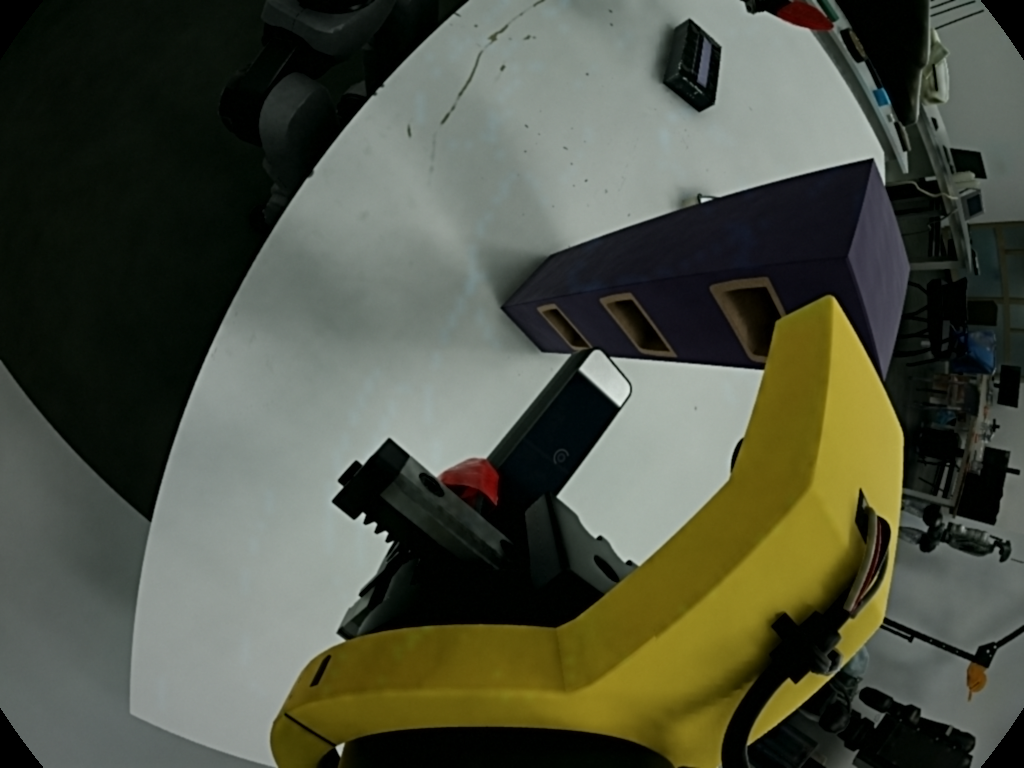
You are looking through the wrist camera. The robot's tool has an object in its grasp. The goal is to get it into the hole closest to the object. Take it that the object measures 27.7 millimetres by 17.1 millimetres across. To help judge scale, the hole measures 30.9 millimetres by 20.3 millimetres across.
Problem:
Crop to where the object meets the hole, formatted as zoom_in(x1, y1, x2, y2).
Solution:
zoom_in(430, 220, 770, 560)
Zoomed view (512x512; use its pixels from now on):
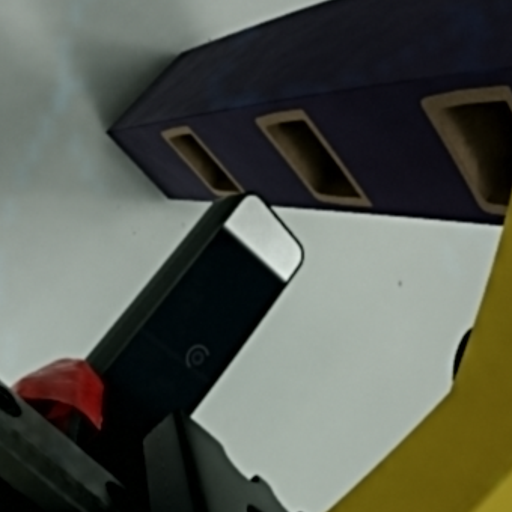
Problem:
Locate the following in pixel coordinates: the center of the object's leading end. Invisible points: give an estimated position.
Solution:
(264, 221)
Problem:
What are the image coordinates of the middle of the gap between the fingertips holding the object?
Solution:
(108, 419)
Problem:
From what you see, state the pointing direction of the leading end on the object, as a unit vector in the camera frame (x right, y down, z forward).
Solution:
[0.62, -0.73, 0.28]
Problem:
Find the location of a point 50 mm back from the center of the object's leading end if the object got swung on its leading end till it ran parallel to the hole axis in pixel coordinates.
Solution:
(153, 358)
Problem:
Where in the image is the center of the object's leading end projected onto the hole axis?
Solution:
(266, 219)
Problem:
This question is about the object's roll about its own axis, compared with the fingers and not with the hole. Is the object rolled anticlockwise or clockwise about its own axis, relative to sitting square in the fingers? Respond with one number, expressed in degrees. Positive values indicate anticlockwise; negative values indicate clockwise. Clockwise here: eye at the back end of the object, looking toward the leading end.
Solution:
-10
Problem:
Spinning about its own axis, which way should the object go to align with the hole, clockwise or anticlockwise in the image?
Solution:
It should go clockwise.
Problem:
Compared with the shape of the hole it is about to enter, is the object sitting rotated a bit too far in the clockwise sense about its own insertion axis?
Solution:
No
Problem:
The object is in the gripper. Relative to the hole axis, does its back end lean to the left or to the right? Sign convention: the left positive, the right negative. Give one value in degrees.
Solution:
-1
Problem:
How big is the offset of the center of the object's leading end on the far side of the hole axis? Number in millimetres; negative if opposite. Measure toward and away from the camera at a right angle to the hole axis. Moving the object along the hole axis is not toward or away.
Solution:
2.1
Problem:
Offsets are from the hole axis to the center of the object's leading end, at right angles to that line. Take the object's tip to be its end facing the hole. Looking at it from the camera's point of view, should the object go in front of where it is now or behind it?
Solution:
front
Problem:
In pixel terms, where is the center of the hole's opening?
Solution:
(312, 160)
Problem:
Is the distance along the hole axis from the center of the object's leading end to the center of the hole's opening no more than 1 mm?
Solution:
No
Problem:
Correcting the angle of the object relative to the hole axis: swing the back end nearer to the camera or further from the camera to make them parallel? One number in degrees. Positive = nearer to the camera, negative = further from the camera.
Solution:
-5
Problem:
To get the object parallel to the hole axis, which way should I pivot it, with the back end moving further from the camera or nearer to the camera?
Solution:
Further
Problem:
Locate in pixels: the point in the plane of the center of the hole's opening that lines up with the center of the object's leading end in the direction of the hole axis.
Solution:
(309, 162)
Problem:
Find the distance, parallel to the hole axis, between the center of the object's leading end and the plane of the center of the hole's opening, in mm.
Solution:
23.7 mm
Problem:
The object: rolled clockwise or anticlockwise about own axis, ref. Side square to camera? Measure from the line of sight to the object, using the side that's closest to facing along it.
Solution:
Clockwise
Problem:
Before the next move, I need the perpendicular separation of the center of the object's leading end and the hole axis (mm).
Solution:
2.1 mm
